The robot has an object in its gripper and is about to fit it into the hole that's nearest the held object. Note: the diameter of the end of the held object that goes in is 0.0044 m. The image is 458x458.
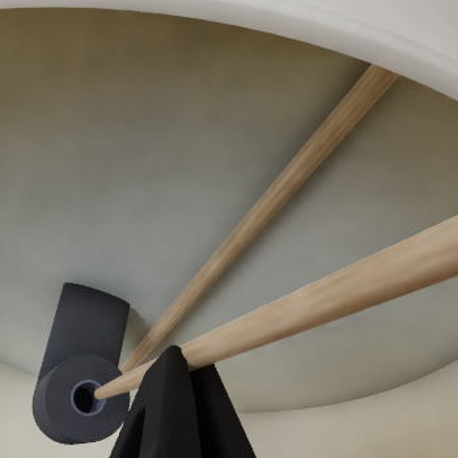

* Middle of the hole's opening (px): (88, 397)
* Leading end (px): (98, 394)
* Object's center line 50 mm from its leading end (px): (159, 369)
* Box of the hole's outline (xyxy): [73, 382, 103, 413]
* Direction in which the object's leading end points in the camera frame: [-0.40, 0.26, 0.88]
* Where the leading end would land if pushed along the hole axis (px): (89, 398)
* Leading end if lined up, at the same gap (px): (97, 394)
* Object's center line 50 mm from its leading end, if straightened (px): (146, 375)
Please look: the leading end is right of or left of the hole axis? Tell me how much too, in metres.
Right, 0.0004 m
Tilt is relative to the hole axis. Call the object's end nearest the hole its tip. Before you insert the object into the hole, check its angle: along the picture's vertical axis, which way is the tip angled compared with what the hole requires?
Down
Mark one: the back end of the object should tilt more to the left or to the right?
left
